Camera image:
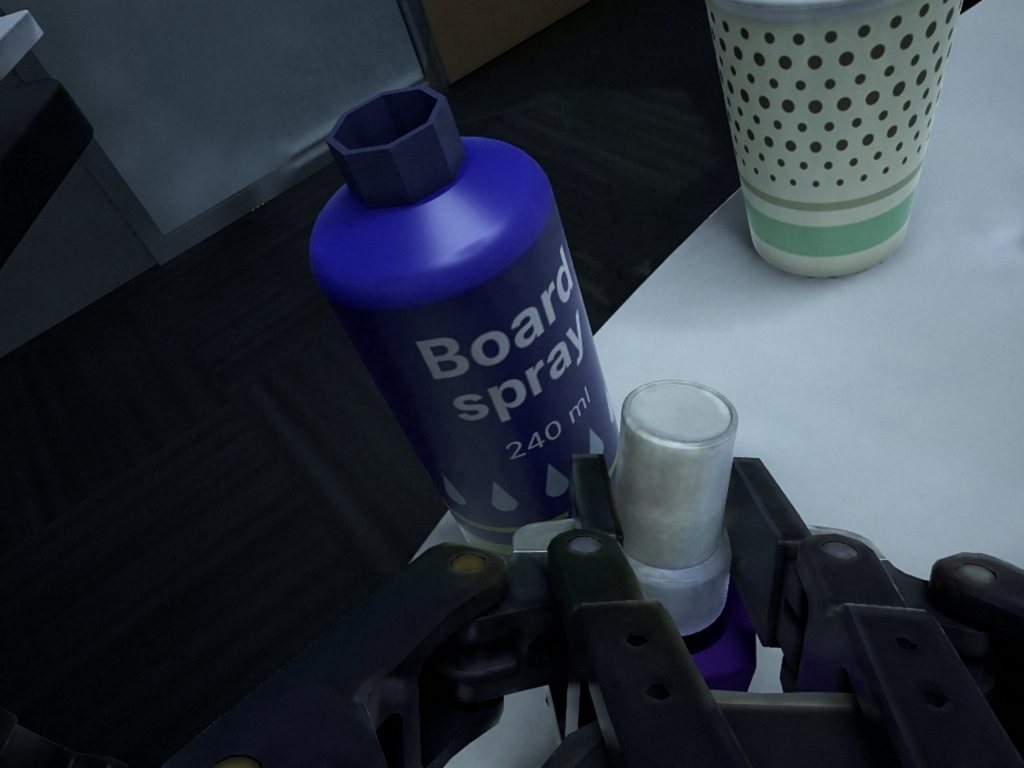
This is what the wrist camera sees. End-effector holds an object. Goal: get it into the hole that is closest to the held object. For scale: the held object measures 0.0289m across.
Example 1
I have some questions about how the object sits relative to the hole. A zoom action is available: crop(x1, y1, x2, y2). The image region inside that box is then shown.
crop(500, 380, 840, 720)
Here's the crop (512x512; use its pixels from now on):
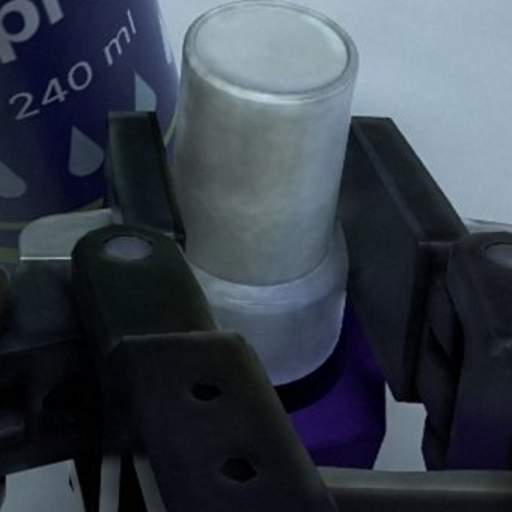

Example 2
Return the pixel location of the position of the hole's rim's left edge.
(138, 297)

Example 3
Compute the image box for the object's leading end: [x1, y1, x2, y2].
[137, 237, 340, 388]

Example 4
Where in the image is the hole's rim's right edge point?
(347, 357)

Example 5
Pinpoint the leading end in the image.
(238, 308)

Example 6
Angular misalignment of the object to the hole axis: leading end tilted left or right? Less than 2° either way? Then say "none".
Right

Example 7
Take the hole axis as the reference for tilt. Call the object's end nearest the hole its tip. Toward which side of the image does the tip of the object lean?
Right

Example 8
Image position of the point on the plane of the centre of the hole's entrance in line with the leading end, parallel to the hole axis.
(235, 317)

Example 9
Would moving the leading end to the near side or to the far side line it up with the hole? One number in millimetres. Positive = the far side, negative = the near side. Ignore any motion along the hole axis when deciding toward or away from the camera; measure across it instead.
-1.4

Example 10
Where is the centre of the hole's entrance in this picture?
(240, 327)

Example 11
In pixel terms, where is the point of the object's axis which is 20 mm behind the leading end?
(251, 206)

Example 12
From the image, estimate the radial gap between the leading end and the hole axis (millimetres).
1.7
